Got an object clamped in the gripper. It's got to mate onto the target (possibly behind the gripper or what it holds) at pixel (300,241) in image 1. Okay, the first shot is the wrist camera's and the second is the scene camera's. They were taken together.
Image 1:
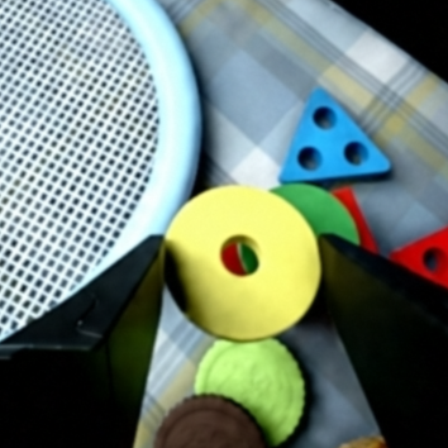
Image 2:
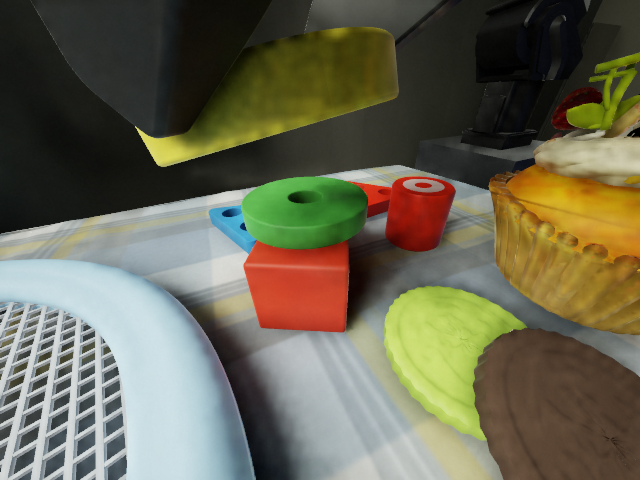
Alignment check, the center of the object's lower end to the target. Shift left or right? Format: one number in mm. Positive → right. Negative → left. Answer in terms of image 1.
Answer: 25.3
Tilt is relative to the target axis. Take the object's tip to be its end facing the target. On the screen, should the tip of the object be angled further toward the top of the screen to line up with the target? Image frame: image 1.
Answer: Yes
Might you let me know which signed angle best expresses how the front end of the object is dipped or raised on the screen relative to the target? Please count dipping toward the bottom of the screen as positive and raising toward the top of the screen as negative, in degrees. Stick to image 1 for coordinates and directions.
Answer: +14°
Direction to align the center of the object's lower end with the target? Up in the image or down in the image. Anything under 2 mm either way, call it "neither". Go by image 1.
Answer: Up
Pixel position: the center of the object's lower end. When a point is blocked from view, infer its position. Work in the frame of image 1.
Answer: (239, 263)
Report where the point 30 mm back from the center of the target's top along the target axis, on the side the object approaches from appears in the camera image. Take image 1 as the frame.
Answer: (328, 231)
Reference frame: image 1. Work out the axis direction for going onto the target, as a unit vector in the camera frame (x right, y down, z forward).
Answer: [-0.02, 0.25, 0.97]
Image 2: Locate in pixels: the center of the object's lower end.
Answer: (280, 132)
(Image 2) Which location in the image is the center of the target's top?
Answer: (305, 195)
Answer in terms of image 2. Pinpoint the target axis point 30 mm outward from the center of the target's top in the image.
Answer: (298, 94)
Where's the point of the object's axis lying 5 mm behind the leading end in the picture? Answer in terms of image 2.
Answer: (271, 103)
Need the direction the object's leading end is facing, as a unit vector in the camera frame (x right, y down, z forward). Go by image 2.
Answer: [0.25, 0.85, 0.45]
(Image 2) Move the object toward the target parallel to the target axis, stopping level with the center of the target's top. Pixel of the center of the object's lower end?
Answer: (292, 236)
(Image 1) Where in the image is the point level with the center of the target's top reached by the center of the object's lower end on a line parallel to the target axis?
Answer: (231, 266)
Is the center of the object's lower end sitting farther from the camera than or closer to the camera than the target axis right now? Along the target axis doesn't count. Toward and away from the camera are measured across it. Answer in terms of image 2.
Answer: Closer
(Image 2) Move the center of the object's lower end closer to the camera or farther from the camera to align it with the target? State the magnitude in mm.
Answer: 26.4 mm farther
